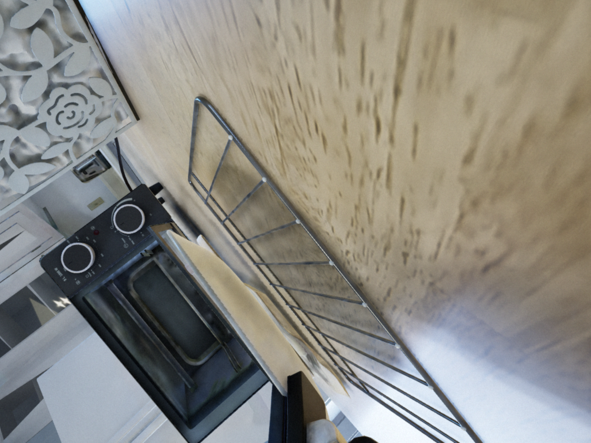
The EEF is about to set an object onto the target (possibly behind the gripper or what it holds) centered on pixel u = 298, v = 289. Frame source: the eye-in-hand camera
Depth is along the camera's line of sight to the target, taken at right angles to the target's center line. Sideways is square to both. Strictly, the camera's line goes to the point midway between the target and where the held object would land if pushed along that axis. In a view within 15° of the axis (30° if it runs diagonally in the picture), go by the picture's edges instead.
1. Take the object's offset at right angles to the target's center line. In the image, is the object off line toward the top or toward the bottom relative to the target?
Toward the bottom

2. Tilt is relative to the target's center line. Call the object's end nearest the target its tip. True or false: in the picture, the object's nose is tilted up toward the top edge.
False

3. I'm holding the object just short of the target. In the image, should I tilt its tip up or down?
Up

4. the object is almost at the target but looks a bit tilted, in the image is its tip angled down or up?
its tip is angled down.
